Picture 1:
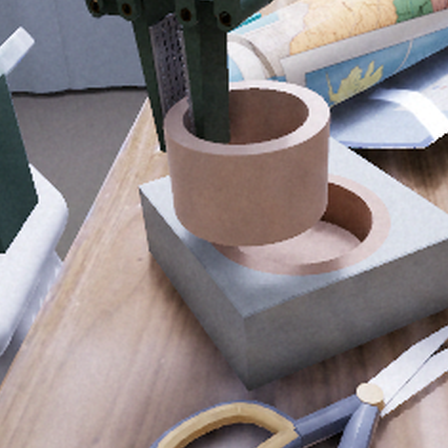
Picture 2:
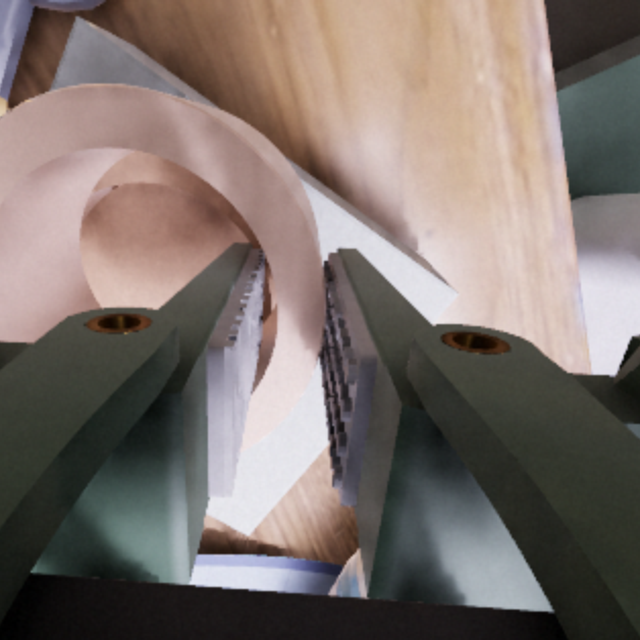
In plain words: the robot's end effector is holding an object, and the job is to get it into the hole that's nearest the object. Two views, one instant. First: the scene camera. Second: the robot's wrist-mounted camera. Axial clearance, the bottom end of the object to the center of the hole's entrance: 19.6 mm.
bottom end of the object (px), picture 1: (249, 201)
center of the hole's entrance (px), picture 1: (294, 217)
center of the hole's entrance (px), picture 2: (154, 310)

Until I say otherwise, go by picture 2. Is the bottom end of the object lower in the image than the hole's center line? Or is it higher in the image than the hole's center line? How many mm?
21.7 mm higher
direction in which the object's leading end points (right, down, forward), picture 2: [0.08, -0.48, 0.88]
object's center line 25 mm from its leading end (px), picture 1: (247, 159)
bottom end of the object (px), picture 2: (182, 260)
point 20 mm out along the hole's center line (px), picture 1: (294, 186)
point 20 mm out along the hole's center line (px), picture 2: (137, 330)
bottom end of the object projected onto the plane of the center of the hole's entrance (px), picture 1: (250, 231)

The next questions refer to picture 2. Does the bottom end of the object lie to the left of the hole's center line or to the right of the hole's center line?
right

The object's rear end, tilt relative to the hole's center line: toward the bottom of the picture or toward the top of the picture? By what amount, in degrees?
0.0°
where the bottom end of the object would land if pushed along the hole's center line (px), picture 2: (195, 246)
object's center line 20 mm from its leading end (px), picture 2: (165, 277)
